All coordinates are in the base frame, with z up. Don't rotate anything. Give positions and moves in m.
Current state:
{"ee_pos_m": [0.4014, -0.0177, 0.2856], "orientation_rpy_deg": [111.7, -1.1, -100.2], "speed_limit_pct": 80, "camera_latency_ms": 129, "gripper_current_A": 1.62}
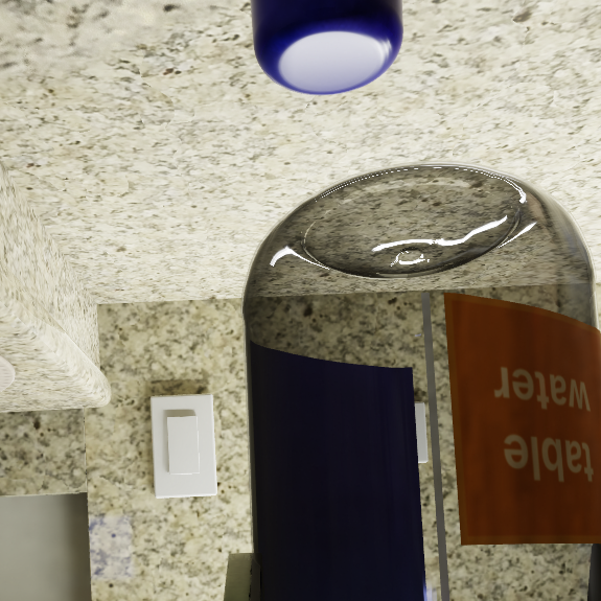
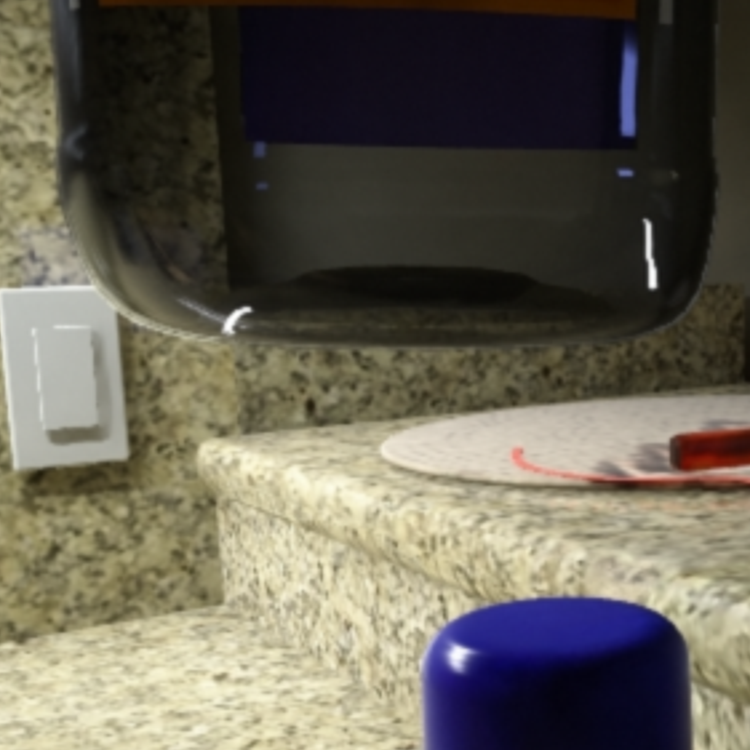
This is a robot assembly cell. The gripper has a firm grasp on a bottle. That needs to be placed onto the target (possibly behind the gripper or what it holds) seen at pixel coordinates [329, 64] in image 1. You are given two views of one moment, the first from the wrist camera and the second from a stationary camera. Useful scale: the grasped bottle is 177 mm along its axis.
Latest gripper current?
1.62 A
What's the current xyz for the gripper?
[0.4014, -0.0177, 0.2856]
